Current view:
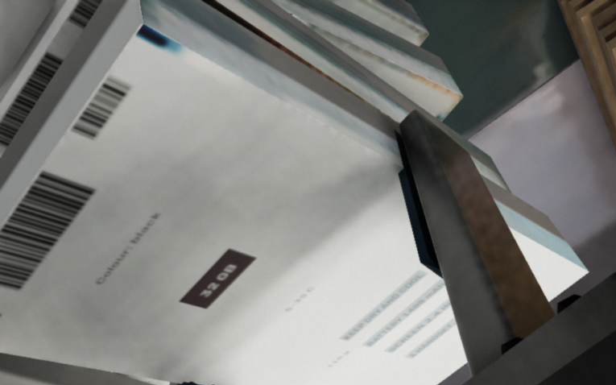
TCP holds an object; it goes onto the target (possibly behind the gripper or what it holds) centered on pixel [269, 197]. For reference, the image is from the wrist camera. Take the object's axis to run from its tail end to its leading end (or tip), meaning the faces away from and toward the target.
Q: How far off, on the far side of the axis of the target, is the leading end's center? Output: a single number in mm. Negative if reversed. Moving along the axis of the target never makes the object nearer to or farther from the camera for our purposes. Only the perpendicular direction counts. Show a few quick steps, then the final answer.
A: Leading end at [291, 232], target at [269, 197]
Gap along the axis ≈ 20.4 mm
Pushed straight on, it lands at [280, 183]
Its miss has a component of 11.5 px nearer to the camera
Scale that way ≈ 2.33 px/mm
Offset = 11.5 / 2.33 = 4.9 mm
Final answer: -4.9

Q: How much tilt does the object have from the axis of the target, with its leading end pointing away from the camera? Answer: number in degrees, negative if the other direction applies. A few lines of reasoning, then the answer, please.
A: Leading end at [291, 232]
20 mm back along its center line: [310, 287]
If it were straight, that would be at [304, 288]
The difference has a component of 0.8 px further from the camera
At about 2.31 px/mm, that's 0.8 / 2.31 = 0.3 mm
Its tail end leans asin(0.3 / 20) = 1° that way, so its leading end points nearer to the camera
Final answer: -1

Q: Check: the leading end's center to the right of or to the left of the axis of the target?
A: Right

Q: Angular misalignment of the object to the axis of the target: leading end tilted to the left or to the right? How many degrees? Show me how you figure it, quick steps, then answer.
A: Leading end at [291, 232]
20 mm back along its center line: [310, 287]
If it were straight, that would be at [304, 288]
The difference has a component of 6.2 px to the right
At about 3.84 px/mm, that's 6.2 / 3.84 = 1.6 mm
Its tail end leans asin(1.6 / 20) = 5° that way, so its leading end points to the left
Final answer: Left, 5°
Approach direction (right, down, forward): [-0.19, -0.69, 0.70]
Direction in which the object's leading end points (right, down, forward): [-0.27, -0.68, 0.68]
